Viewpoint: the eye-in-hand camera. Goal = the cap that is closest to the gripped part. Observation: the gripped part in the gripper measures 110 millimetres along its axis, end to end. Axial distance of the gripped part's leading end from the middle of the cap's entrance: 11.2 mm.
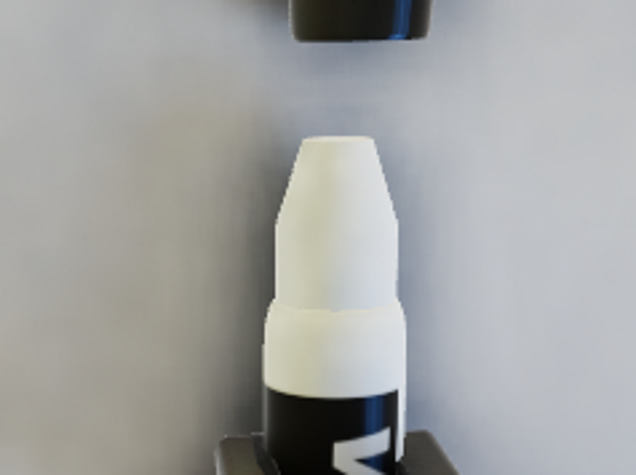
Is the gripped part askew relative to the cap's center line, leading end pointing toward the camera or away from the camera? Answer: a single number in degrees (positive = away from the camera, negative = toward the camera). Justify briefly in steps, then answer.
Leading end at (337, 139)
30 mm back along its center line: (333, 390)
If it were straight, that would be at (334, 388)
The difference has a component of 1.9 px toward the camera
At about 2.32 px/mm, that's 1.9 / 2.32 = 0.8 mm
Its rear end leans asin(0.8 / 30) = 2° that way, so its leading end points away from the camera
Answer: +2
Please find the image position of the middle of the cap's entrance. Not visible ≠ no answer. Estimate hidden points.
(359, 36)
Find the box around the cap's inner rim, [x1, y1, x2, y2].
[294, 34, 426, 38]
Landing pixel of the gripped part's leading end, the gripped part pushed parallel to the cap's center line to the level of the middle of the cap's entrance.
(339, 36)
